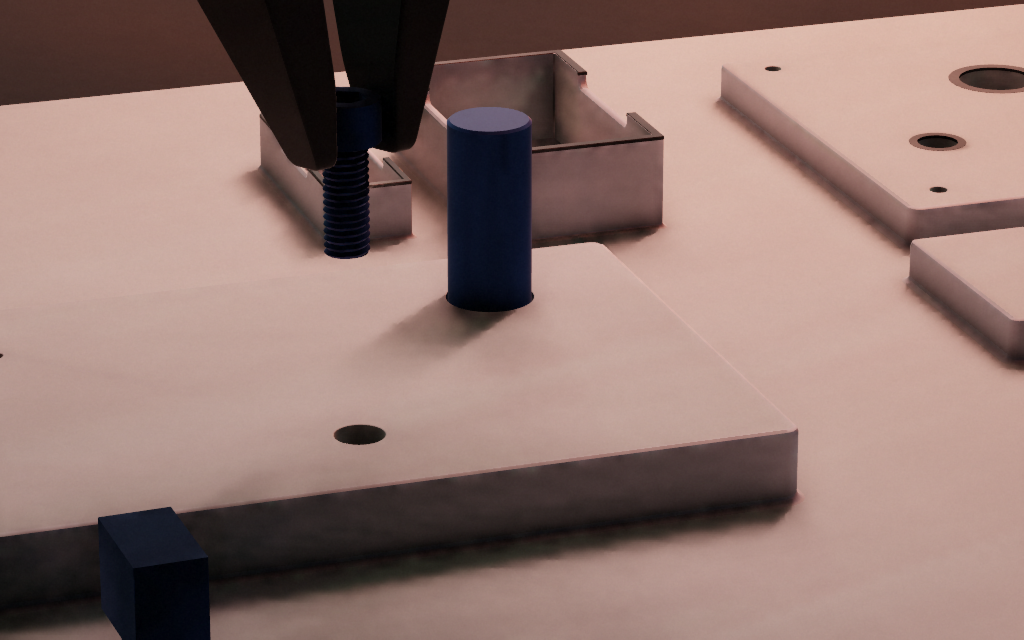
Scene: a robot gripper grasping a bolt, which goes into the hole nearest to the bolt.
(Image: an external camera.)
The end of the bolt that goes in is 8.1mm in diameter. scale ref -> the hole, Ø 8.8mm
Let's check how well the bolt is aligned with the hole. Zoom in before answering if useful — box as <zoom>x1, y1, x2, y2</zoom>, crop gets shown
<zoom>50, 0, 620, 570</zoom>
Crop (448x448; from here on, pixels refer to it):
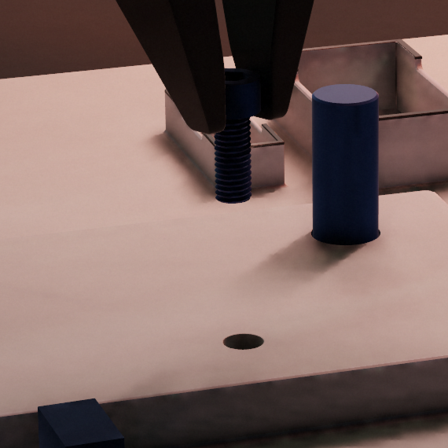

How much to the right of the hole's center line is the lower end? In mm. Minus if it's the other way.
-1.7

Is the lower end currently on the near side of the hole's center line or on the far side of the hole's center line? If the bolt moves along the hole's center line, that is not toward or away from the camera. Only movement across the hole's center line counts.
far side

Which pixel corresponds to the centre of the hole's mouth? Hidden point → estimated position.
(243, 341)

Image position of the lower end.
(233, 198)

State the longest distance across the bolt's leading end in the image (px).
36 px

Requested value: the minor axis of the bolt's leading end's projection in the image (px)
12 px

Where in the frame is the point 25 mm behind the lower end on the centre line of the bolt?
(231, 90)

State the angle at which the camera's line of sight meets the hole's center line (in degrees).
67 degrees

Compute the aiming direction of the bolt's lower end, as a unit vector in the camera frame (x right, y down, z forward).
[0.00, 0.93, 0.36]

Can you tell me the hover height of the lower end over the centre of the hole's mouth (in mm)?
32.1 mm

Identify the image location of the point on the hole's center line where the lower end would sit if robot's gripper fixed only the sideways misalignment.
(241, 206)

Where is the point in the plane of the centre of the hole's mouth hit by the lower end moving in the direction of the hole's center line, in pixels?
(235, 332)
